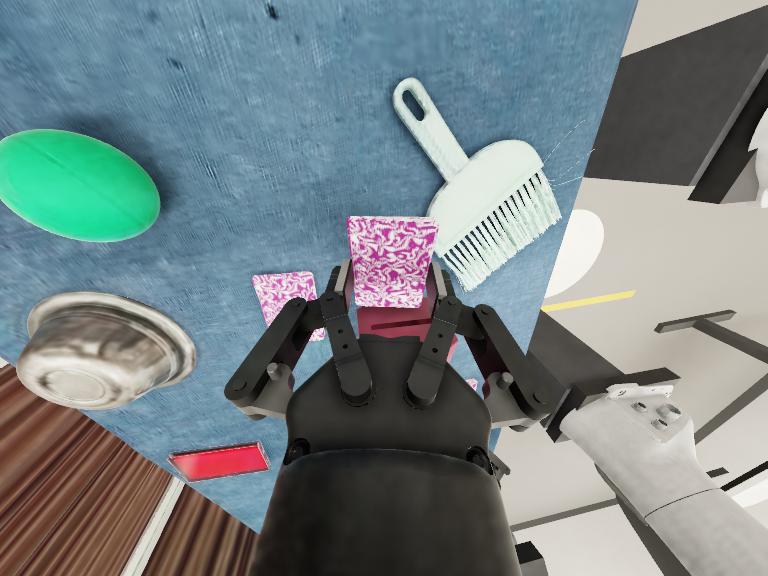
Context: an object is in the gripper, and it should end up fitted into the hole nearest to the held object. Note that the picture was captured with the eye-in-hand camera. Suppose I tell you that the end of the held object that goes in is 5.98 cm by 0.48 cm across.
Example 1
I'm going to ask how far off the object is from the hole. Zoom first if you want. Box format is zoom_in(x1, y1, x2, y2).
zoom_in(260, 180, 470, 390)
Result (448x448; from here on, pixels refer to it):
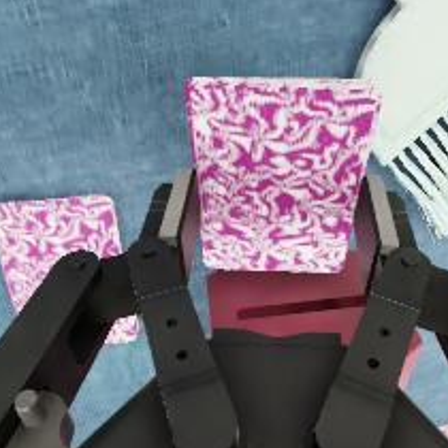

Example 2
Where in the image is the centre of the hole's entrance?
(308, 306)

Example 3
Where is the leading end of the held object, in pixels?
(273, 267)

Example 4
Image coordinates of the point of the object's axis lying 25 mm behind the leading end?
(276, 227)

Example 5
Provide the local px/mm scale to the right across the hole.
2.4

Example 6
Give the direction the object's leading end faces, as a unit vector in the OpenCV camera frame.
[-0.02, 0.68, 0.74]

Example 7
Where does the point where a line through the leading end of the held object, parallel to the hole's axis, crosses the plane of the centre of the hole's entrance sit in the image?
(273, 283)

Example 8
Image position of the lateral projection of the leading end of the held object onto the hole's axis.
(310, 291)

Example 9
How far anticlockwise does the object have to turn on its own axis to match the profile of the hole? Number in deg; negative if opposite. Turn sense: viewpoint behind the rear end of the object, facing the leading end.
10

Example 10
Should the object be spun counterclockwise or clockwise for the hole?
Counterclockwise

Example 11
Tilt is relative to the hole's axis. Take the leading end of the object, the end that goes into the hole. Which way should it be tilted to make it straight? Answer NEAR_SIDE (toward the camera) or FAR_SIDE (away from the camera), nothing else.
NEAR_SIDE

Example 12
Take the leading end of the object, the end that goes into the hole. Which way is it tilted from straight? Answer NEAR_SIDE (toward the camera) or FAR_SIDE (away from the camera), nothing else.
FAR_SIDE

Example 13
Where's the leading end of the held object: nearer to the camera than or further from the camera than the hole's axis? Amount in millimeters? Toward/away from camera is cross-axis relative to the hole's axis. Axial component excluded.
Further, 11 mm
